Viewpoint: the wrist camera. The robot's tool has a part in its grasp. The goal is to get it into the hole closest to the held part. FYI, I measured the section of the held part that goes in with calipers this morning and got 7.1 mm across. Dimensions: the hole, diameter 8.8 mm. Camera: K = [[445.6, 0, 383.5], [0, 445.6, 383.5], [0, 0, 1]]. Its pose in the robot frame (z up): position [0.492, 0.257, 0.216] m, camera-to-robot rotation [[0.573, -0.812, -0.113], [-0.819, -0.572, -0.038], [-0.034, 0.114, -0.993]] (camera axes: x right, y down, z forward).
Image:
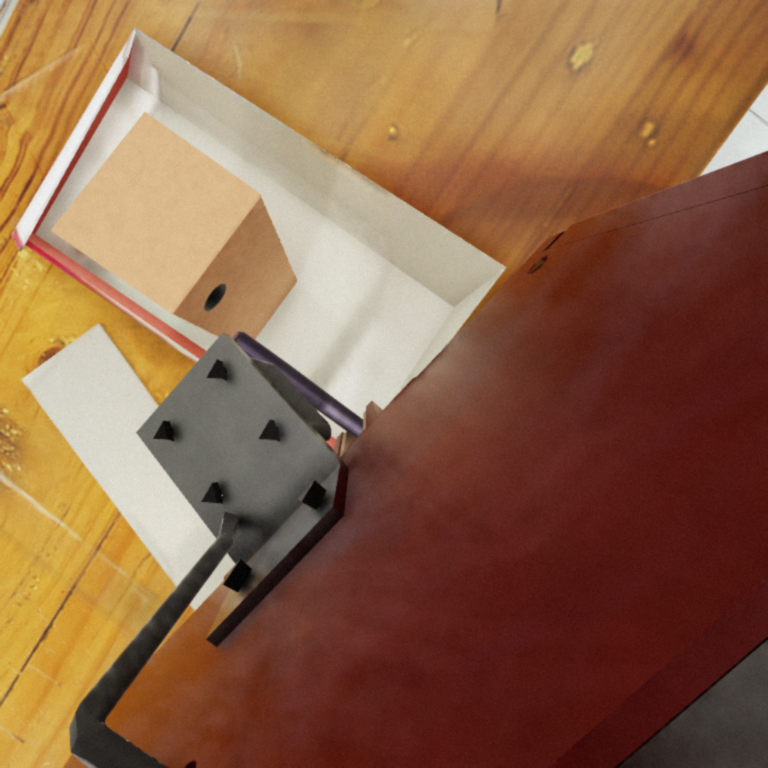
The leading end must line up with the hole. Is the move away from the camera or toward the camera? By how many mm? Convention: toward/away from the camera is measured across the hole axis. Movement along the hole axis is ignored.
toward, 0.4 mm

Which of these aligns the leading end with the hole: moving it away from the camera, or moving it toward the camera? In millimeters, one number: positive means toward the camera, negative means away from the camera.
0.4

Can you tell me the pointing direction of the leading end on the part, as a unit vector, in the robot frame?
[0.12, 0.89, 0.44]

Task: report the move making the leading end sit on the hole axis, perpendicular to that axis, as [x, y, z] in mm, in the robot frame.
[6.8, 0.0, -0.9]

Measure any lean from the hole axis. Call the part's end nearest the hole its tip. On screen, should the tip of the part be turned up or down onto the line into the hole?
down

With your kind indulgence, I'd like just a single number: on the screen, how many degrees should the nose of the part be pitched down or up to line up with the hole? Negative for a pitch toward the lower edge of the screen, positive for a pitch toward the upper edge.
-2°

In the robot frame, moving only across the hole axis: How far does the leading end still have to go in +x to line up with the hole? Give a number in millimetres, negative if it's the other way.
6.8

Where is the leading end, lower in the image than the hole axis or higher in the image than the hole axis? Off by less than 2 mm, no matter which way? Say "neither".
lower

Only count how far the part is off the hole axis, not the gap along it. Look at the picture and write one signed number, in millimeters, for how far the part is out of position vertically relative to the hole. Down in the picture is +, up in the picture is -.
+6.8 mm

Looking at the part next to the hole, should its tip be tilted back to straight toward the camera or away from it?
Its tip should be tilted back away from the camera.

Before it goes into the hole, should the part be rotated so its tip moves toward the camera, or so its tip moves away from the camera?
It should be rotated so its tip moves away from the camera.

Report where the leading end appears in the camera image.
[234, 337]

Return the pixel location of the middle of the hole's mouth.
[215, 297]

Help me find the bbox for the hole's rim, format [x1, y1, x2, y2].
[205, 285, 224, 309]

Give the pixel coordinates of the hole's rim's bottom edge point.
[206, 309]

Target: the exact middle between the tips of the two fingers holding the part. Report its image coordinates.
[376, 439]

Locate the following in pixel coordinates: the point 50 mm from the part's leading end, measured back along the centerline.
[347, 419]

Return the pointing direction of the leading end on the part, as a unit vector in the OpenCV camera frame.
[-0.67, -0.56, -0.48]

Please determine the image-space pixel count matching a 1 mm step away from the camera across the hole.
1.2

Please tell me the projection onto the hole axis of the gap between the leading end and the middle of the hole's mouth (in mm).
11.9 mm

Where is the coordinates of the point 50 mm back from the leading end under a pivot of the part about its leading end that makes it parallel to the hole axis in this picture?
[364, 427]

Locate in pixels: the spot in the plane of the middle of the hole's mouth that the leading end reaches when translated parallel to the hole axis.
[202, 315]
